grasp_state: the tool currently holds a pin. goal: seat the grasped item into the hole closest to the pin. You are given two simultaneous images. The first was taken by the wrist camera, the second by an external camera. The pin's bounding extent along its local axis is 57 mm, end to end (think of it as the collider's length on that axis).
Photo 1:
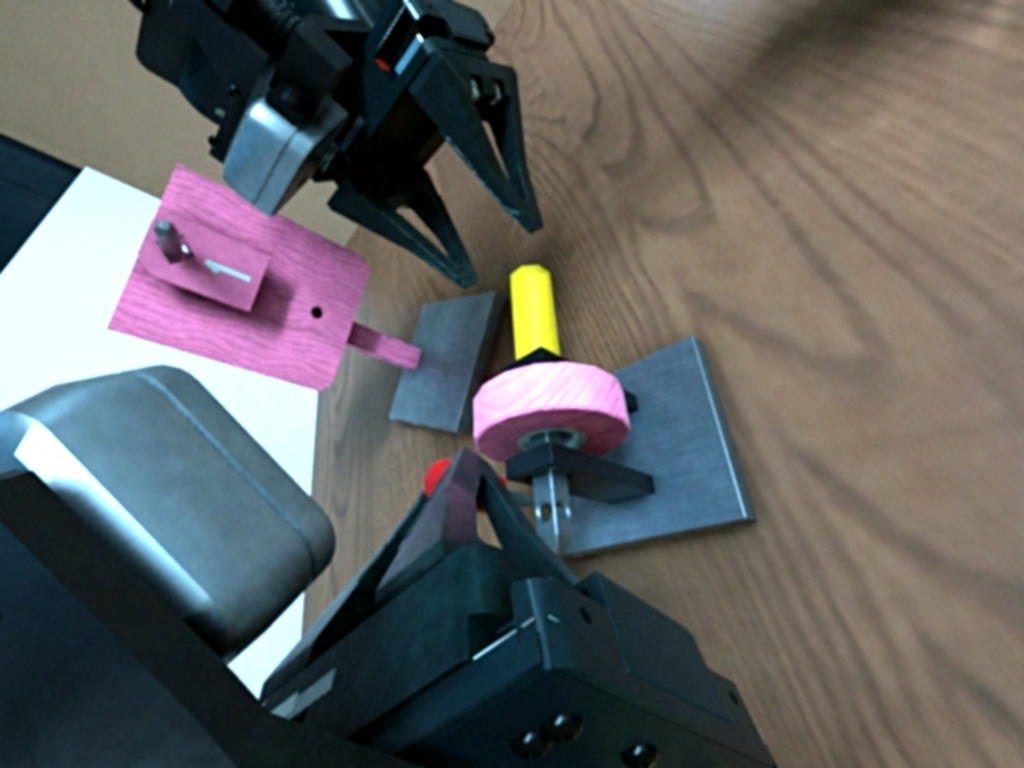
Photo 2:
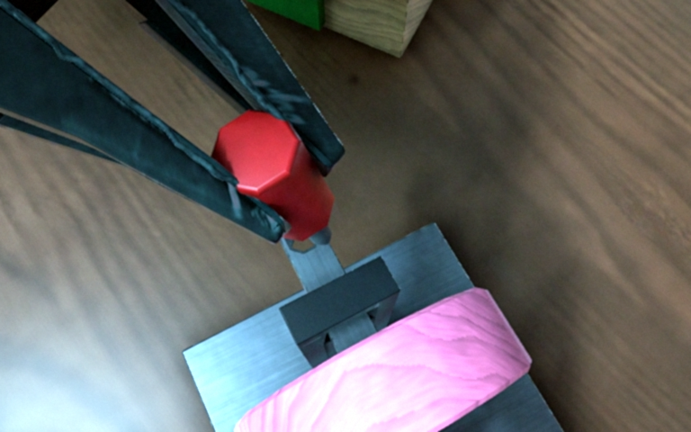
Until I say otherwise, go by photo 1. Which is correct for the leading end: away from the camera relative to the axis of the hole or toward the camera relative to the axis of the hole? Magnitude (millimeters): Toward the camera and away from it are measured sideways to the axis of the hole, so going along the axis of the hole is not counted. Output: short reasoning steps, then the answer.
Photo 1: leading end at (531, 502), hole at (544, 511)
Photo 2: leading end at (325, 240), hole at (302, 236)
Let g be the gap along the axis, d the offset away from photo 1's camera, and s the offset downward in photo 1
s ≈ -2.7 mm
In photo 1 it looks 5.9 mm out along the axis: 0.68 g + 0.73 d + 0.01 s = 5.9
In photo 2 it looks 5.6 mm across the axis (right is positive): 0.99 d + 0.13 s = 5.6
Solving: g = 2.3 mm, d = 6.0 mm
Answer: away, 6.0 mm
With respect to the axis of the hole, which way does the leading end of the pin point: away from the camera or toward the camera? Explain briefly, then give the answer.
If it were straight, the pin would be seen about 45° from end-on
It's seen about 35° from end-on
Its back end leans 45 - 35 = 10° toward the camera, so its leading end points away from the camera
Answer: away
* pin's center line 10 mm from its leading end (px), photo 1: (518, 499)
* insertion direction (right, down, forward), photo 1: [0.72, 0.30, 0.62]
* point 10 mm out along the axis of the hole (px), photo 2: (299, 224)
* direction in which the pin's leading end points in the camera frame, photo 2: [0.18, 0.31, 0.93]
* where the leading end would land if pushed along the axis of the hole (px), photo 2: (326, 243)
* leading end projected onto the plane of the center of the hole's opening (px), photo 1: (535, 503)
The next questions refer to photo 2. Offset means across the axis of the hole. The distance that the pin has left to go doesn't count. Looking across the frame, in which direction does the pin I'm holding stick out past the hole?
To the right.
